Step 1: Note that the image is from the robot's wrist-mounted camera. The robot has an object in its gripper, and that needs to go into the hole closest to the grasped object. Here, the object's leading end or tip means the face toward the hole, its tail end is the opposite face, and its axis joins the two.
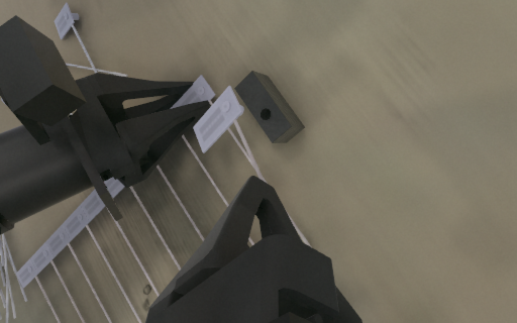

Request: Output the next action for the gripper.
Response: Tilt the object's tail end 6° down in the image and 16° towards the camera, pivoting on its leading end. Then push it straight in.
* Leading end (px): (240, 110)
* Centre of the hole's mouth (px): (265, 114)
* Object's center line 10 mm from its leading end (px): (228, 107)
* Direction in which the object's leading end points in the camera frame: [0.67, 0.09, 0.73]
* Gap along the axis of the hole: 33 mm
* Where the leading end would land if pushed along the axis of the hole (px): (265, 113)
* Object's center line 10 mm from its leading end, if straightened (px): (231, 109)
